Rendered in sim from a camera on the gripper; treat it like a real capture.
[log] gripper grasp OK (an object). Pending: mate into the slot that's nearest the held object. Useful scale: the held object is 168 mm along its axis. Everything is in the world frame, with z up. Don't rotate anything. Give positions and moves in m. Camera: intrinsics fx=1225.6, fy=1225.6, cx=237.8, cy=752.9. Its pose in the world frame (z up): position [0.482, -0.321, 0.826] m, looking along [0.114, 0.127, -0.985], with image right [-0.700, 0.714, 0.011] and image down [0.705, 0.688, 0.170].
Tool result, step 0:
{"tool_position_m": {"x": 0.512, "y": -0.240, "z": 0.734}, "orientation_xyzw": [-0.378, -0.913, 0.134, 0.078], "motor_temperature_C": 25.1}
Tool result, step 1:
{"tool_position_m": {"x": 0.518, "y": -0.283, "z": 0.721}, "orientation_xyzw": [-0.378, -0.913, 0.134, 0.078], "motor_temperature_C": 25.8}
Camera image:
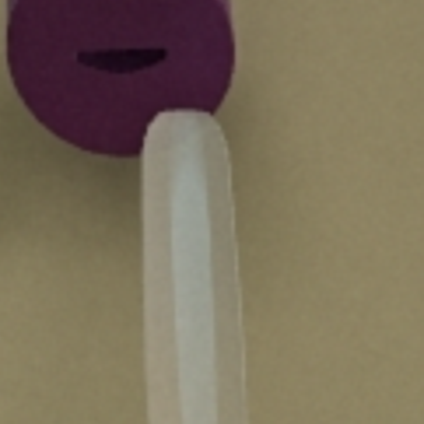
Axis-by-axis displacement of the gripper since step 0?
{"x": 0.006, "y": -0.043, "z": -0.013}
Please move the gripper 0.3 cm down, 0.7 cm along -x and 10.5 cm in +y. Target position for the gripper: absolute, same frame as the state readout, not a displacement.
{"x": 0.511, "y": -0.178, "z": 0.718}
